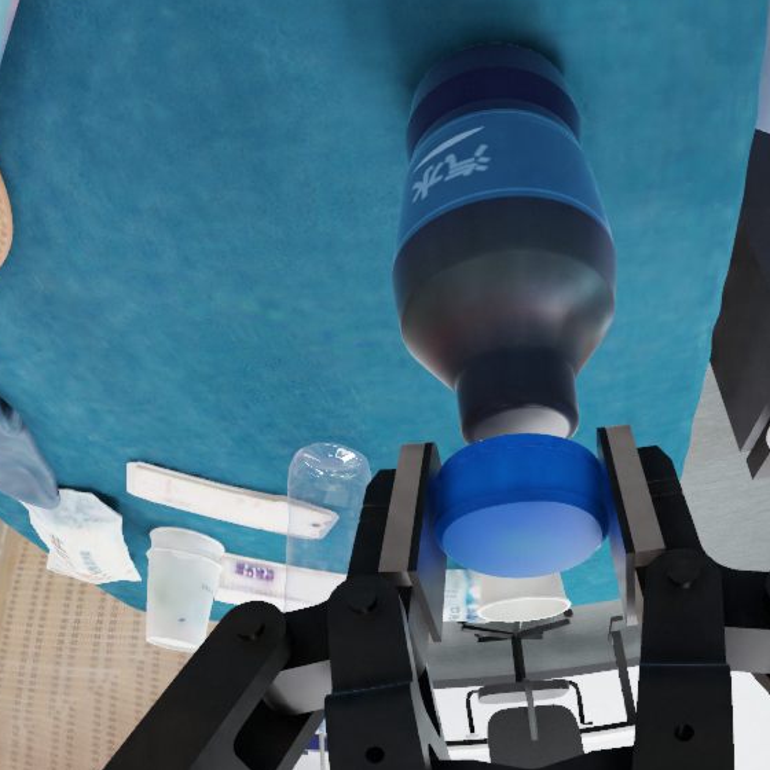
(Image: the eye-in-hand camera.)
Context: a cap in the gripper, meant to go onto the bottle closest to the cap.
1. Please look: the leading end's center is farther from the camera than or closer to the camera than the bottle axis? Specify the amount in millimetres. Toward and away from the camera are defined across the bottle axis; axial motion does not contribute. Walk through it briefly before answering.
Leading end at [520, 482], bottle at [520, 434]
Gap along the axis ≈ 16.8 mm
Pushed straight on, it lands at [512, 415]
Its miss has a component of 19.1 px closer to the camera
Scale that way ≈ 2.22 px/mm
Offset = 19.1 / 2.22 = 8.6 mm
Final answer: 8.6 mm closer

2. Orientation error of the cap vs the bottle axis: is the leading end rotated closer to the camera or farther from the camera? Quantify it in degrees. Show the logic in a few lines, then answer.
Leading end at [520, 482]
10 mm back along its center line: [523, 522]
If it were straight, that would be at [525, 526]
The difference has a component of 3.5 px closer to the camera
At about 1.84 px/mm, that's 3.5 / 1.84 = 1.9 mm
Its rear end leans asin(1.9 / 10) = 11° that way, so its leading end points farther from the camera
Final answer: 11° farther

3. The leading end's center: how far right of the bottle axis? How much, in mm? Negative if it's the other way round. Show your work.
Leading end at [520, 482], bottle at [520, 434]
Gap along the axis ≈ 16.8 mm
Pushed straight on, it lands at [512, 415]
Its miss has a component of 6.4 px left
Scale that way ≈ 4.41 px/mm
Offset = 6.4 / 4.41 = 1.5 mm
Final answer: -1.5

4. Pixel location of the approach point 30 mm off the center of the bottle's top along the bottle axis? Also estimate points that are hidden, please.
[536, 554]

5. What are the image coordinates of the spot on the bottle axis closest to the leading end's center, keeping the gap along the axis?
[528, 498]
